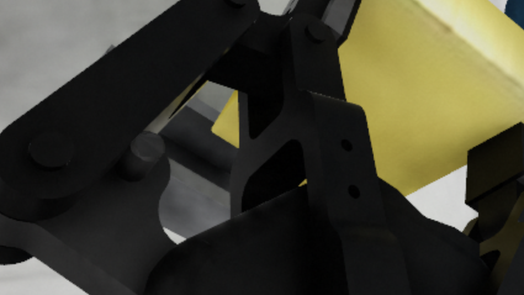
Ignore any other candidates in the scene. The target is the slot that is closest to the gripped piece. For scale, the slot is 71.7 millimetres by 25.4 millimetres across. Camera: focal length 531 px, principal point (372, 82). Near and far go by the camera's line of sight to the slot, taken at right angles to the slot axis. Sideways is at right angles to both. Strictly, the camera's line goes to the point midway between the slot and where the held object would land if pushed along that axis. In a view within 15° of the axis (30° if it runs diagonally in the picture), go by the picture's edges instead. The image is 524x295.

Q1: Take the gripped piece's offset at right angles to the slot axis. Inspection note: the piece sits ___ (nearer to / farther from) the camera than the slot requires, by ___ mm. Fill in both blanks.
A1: Farther from, 8 mm
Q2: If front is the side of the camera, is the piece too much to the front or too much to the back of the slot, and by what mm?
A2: Too much to the back, 8 mm.
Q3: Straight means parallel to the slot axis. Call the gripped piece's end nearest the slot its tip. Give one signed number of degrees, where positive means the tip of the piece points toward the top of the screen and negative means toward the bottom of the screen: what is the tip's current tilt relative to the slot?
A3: -2
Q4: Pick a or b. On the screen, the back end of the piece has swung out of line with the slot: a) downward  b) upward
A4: b
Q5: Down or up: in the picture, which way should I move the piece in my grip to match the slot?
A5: up
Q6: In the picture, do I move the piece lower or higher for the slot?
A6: Move it higher in the picture.
